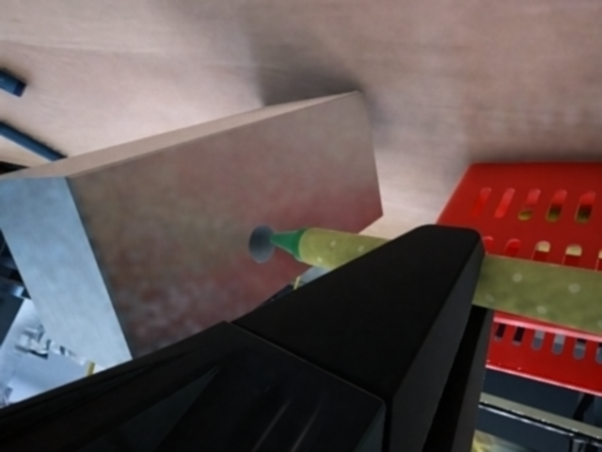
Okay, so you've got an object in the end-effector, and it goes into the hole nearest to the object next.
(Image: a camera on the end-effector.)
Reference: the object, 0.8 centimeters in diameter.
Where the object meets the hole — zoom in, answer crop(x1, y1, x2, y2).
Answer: crop(210, 160, 370, 320)
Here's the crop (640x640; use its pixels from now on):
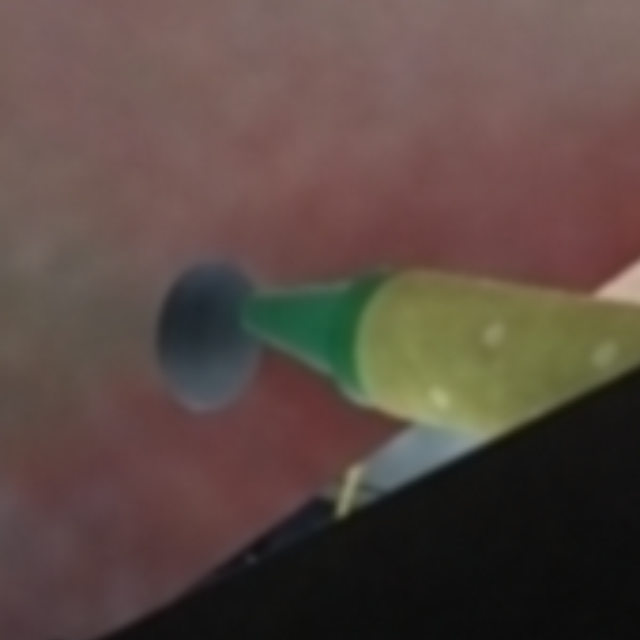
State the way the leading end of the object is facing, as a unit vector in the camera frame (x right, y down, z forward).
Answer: [-0.67, -0.10, 0.74]
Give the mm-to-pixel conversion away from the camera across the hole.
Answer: 11.5
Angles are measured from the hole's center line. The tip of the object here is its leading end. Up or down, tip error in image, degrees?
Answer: Up 4°
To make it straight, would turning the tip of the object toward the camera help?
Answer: Yes
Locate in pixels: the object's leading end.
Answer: (250, 311)
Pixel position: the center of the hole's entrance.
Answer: (211, 334)
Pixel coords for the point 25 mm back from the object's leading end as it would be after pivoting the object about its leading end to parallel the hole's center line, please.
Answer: (606, 344)
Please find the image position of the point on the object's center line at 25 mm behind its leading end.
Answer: (562, 373)
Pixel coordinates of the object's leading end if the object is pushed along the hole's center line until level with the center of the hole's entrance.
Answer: (214, 307)
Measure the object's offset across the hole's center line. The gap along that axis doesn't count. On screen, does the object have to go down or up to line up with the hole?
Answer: Down
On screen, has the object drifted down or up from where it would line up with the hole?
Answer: Up
